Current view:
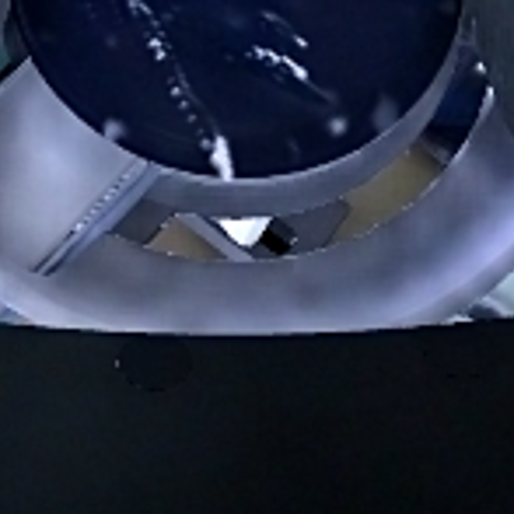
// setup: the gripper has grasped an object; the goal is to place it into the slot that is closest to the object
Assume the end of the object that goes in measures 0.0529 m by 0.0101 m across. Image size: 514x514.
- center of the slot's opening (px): [237, 206]
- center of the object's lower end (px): [203, 198]
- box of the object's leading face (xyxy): [149, 150, 258, 246]
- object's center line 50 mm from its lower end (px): [207, 167]
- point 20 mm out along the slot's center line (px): [240, 198]
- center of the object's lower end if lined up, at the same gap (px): [240, 197]
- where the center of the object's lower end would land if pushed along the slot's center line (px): [202, 207]

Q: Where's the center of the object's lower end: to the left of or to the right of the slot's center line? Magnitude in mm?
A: left, 14 mm

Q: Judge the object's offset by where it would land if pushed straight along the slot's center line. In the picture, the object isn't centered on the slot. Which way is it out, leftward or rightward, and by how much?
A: Leftward, 14 mm

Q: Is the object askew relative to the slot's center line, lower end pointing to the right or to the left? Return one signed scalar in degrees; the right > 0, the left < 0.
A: -1

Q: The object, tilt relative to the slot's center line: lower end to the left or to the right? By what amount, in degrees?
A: left, 1 deg

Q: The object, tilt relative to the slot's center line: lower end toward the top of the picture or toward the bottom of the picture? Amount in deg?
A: down, 1 deg

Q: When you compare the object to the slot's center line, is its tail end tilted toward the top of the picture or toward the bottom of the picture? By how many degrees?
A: up, 1 deg
